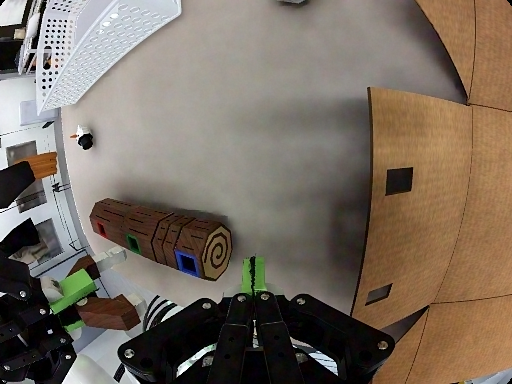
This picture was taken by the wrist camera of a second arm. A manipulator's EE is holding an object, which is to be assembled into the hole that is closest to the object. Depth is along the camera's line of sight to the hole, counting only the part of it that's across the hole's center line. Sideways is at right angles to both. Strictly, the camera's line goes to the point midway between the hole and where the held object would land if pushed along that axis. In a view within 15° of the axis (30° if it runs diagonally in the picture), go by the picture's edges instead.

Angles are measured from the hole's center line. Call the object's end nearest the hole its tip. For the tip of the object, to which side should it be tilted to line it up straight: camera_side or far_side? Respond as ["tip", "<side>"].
["tip", "far_side"]
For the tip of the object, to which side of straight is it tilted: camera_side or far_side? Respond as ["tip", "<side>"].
["tip", "camera_side"]
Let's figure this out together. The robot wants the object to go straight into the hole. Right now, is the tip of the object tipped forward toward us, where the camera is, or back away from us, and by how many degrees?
Forward toward us, 5.8 degrees.
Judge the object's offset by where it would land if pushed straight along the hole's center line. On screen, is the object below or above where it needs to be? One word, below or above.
below
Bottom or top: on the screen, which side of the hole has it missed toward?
bottom
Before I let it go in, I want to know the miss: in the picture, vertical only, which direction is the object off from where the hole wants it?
Down
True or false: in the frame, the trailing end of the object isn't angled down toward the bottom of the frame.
True
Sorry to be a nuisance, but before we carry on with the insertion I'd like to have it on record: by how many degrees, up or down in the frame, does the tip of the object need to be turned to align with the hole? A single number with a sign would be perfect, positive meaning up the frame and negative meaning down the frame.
+5.8°
